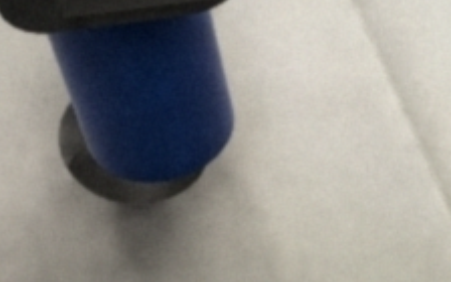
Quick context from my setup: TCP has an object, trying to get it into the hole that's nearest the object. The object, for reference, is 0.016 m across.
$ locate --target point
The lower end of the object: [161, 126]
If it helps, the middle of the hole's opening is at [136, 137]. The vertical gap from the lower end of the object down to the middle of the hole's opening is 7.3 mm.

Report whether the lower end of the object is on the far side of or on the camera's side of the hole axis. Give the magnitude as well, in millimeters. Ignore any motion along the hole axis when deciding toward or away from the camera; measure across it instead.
camera's side, 2.4 mm
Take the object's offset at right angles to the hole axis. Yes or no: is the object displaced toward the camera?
Yes
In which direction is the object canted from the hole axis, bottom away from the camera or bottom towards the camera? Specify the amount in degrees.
towards, 10°
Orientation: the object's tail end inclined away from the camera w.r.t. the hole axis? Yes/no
yes
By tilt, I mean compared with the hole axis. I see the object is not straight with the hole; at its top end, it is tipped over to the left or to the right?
It is tipped to the left.
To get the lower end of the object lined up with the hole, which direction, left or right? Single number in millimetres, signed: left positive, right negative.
2.6
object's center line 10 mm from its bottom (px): [143, 67]
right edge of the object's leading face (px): [235, 121]
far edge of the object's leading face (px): [167, 71]
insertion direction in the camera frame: [-0.27, 0.45, 0.85]
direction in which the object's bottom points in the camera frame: [-0.04, 0.60, 0.80]
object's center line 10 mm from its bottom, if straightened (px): [164, 81]
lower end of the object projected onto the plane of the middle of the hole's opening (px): [158, 157]
